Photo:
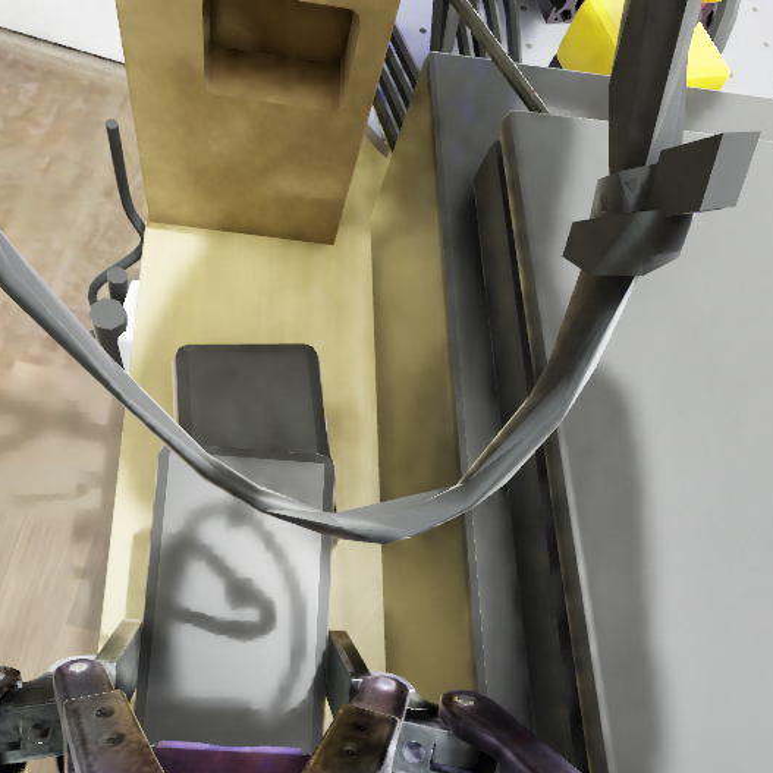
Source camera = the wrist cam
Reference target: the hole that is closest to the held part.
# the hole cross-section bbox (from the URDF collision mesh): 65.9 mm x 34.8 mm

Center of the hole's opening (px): (278, 54)
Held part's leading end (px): (247, 460)
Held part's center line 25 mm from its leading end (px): (243, 523)
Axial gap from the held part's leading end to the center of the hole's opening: 184.3 mm
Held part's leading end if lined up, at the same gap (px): (249, 436)
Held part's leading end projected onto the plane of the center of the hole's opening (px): (274, 107)
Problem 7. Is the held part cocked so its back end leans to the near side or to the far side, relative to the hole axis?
Far side
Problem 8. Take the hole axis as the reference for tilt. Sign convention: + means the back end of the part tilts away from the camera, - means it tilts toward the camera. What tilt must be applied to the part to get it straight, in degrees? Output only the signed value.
-5
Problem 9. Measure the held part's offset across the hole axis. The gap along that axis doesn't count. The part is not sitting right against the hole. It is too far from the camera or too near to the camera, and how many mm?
Too far from the camera, by 19.2 mm.
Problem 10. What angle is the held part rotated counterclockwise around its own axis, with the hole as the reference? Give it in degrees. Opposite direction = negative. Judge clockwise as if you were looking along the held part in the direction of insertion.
2
